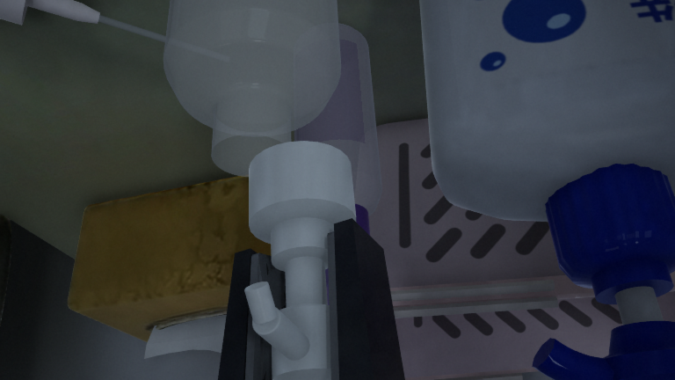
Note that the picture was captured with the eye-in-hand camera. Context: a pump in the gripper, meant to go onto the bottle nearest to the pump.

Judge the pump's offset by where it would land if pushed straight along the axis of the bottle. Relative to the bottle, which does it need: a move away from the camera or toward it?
toward

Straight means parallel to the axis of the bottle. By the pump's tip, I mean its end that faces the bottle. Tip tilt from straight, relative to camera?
3° away from the camera.

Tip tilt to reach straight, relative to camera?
3° toward the camera.

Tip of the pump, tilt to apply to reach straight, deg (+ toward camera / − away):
3°

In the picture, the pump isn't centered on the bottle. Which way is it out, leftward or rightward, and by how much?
Rightward, 11.7 mm

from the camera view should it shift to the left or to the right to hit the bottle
to the left
